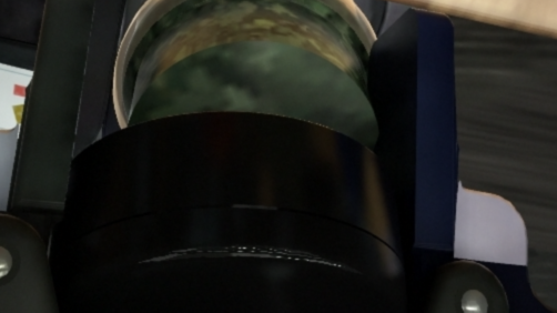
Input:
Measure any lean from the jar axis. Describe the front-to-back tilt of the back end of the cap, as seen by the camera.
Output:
Leaning away from the camera
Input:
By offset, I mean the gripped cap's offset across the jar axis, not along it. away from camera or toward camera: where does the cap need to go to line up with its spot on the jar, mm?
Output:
toward camera, 0.6 mm
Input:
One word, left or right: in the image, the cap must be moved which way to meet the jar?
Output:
right
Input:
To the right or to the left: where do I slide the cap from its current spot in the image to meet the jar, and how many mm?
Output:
To the right, 4.1 mm
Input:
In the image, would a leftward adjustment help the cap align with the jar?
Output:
No
